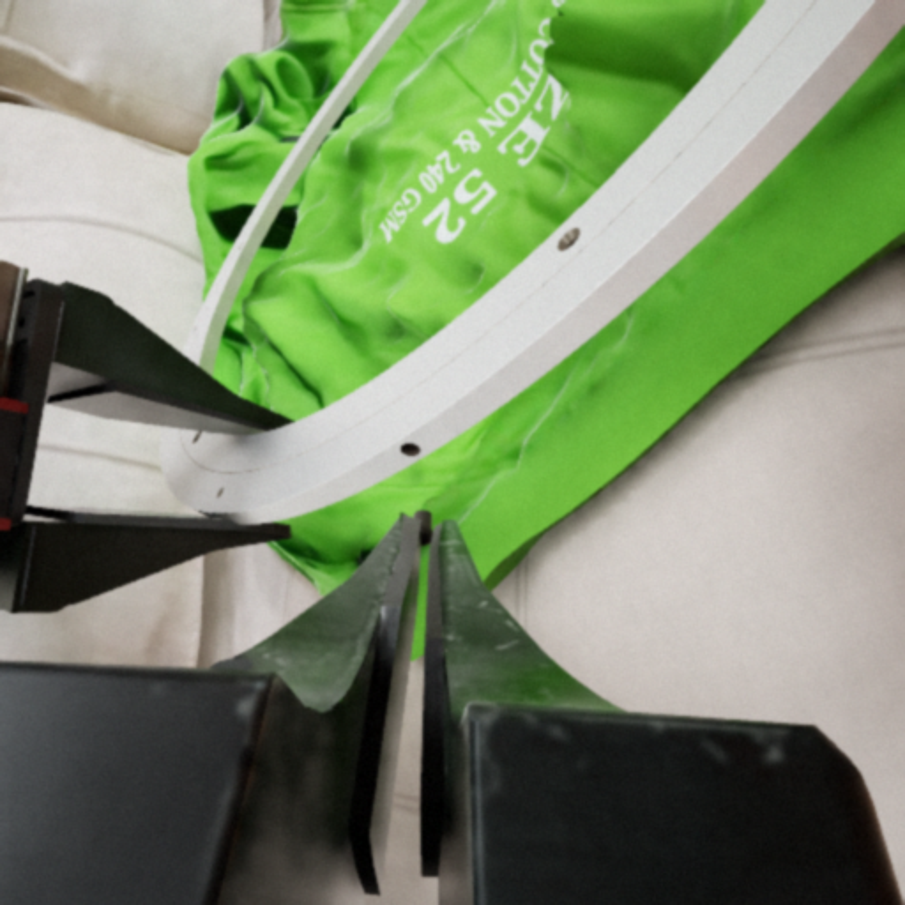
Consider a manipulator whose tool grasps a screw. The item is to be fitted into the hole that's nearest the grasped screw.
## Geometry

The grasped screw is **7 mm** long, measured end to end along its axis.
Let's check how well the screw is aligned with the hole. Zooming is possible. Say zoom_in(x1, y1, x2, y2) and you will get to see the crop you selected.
zoom_in(320, 400, 500, 580)
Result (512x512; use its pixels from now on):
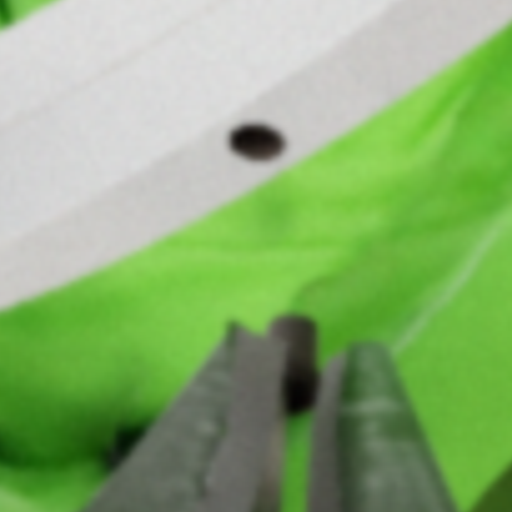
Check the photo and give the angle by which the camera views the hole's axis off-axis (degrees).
50.5
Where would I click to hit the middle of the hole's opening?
[257, 142]
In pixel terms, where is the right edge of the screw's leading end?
[318, 334]
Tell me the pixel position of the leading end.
[292, 332]
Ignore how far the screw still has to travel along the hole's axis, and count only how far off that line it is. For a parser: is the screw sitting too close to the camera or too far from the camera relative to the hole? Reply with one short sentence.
It is too far from the camera.
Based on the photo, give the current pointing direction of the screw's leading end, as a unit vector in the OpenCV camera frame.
[-0.02, -0.63, 0.77]
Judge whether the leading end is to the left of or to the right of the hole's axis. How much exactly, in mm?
4 mm right
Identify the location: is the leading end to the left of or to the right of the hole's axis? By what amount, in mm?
4 mm right
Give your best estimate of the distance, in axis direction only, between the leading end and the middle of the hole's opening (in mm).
9
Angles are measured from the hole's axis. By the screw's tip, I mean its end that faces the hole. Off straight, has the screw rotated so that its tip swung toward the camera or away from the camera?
Away from the camera
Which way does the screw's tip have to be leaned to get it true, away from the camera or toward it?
Toward
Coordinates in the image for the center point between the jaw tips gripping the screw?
[299, 325]
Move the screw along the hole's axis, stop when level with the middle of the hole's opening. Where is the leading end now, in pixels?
[301, 240]
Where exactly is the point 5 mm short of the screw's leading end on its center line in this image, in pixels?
[291, 378]
